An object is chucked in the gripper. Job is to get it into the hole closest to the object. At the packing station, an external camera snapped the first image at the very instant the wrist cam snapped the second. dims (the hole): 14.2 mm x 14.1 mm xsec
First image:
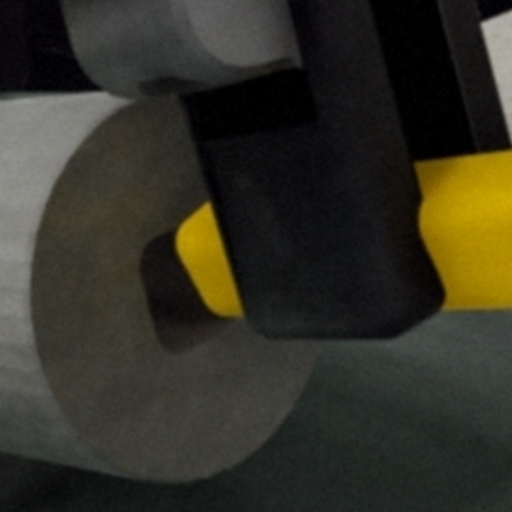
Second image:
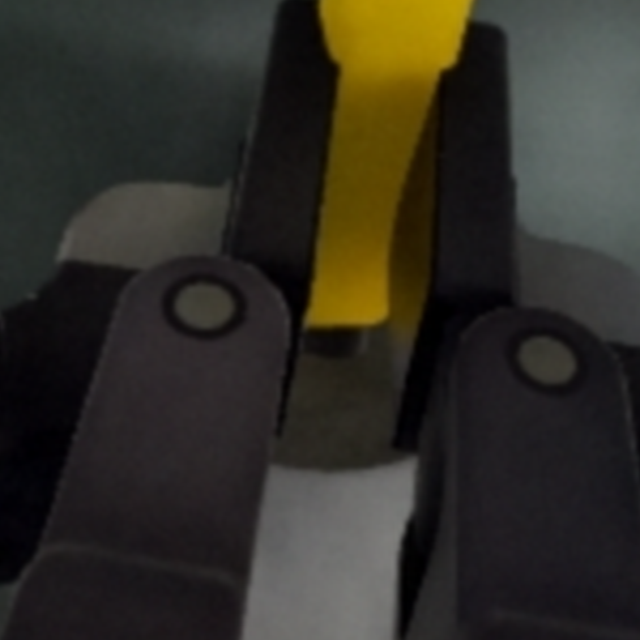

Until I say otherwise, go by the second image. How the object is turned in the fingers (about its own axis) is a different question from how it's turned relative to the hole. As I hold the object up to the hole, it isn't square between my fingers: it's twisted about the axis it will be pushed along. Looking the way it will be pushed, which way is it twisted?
Counterclockwise

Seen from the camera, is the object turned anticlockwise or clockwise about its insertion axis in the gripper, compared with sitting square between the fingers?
Anticlockwise

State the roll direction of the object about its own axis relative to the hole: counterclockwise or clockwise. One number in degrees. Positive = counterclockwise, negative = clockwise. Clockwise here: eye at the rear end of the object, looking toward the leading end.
14

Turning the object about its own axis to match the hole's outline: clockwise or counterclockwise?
Clockwise

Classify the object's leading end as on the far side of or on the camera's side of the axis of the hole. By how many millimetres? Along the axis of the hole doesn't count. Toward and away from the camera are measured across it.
Camera's side, 4.8 mm

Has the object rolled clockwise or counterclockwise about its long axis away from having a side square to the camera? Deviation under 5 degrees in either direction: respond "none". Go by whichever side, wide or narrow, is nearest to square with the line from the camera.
Counterclockwise

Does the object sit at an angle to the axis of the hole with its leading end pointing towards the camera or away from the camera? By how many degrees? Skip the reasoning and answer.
Away, 4 degrees

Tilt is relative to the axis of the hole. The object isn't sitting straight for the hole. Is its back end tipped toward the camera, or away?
Toward
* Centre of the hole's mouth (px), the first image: [193, 284]
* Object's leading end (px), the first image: [216, 251]
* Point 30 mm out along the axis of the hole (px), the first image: [384, 295]
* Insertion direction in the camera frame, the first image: [-0.71, 0.00, 0.70]
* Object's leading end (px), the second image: [331, 293]
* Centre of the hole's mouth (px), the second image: [310, 308]
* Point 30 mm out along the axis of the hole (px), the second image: [350, 103]
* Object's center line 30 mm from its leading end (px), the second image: [375, 87]
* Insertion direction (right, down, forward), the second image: [-0.15, 0.84, 0.52]
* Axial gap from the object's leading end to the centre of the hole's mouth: 7.6 mm
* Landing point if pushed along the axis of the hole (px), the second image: [321, 341]
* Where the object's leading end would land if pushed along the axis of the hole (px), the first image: [172, 249]

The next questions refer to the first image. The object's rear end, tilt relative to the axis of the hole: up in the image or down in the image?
Up

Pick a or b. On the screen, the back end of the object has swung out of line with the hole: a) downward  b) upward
b
